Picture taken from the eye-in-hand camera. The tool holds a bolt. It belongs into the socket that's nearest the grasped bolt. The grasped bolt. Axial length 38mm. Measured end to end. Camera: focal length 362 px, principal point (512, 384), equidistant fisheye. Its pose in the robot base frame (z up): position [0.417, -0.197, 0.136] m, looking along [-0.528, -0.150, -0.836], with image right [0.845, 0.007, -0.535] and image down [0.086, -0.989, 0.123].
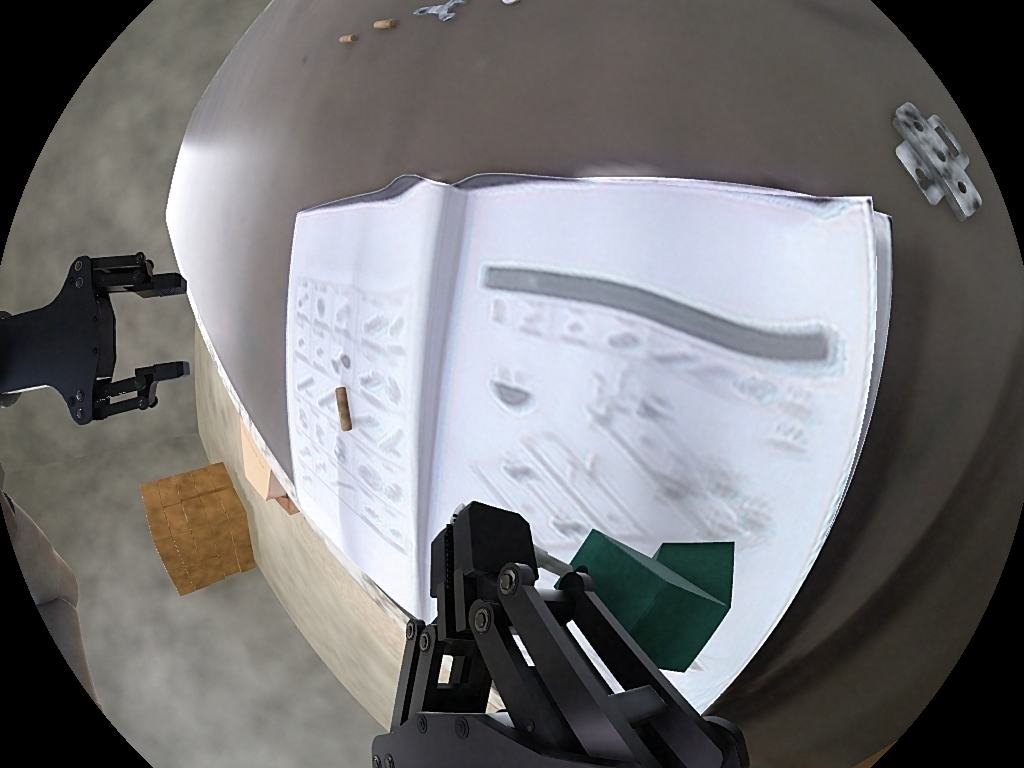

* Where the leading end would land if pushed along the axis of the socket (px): (583, 578)
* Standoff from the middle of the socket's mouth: 6.4 mm
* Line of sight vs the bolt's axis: 57 degrees
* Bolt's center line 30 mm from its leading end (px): (481, 528)
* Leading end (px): (567, 571)
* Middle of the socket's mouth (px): (579, 576)
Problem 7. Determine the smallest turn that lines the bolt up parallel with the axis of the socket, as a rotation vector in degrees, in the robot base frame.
[1, 1, 0]
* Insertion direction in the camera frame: [0.81, 0.56, 0.20]
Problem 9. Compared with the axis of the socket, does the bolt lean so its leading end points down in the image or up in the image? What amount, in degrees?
Down, 1 degree
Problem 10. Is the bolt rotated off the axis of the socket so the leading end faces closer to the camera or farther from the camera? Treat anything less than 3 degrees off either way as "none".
none
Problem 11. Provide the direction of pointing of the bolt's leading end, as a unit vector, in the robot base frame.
[0.63, -0.58, -0.51]
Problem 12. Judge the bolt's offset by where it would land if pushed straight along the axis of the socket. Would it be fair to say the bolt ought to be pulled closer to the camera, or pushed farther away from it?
pushed
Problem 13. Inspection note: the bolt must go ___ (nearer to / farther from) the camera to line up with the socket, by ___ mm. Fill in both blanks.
Farther from, 2.5 mm
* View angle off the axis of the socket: 54 degrees
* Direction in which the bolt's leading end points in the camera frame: [0.81, 0.57, 0.18]
